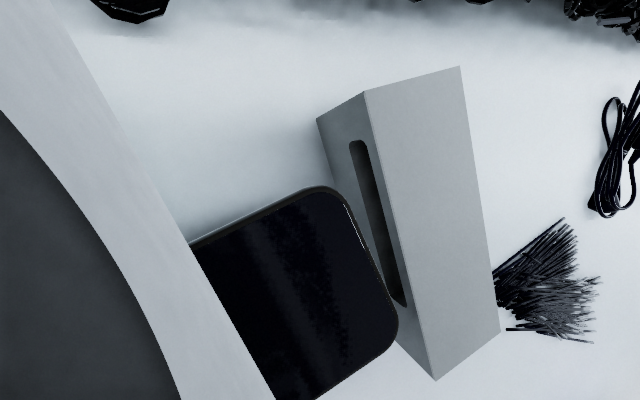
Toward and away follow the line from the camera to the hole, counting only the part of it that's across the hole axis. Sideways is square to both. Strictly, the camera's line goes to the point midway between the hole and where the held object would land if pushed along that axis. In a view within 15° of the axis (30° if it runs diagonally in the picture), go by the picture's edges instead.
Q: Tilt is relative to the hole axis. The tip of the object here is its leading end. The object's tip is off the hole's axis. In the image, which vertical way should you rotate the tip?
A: Down
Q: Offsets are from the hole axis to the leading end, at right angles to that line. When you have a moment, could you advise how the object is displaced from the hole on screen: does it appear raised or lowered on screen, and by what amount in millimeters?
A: Lowered, 8 mm
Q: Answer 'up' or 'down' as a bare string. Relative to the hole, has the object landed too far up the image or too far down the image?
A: down
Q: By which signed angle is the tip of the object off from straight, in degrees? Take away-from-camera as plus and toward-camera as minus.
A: -6°
